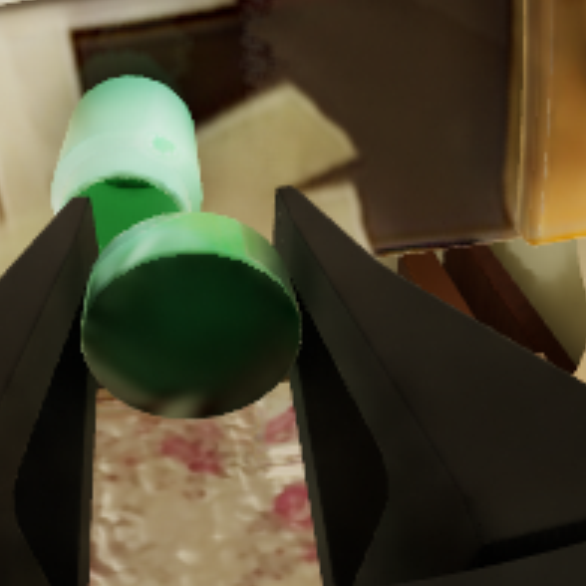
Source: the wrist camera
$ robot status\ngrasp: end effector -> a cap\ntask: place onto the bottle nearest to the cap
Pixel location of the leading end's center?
[188, 297]

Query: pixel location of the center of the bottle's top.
[123, 233]

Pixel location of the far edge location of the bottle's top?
[125, 290]

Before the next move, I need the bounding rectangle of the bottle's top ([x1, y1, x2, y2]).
[55, 171, 192, 289]

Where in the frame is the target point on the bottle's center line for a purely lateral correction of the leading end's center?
[117, 326]

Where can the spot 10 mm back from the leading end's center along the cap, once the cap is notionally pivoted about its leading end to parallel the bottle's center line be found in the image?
[192, 340]

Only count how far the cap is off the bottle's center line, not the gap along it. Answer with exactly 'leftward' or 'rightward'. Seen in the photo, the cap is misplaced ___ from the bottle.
rightward

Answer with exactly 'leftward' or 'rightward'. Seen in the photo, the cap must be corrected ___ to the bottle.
leftward

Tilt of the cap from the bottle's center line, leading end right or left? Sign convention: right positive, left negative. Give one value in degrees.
0

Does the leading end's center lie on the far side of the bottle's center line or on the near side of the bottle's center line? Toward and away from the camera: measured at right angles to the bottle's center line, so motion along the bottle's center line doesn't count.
near side

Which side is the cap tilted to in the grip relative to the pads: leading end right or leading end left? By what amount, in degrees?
0°
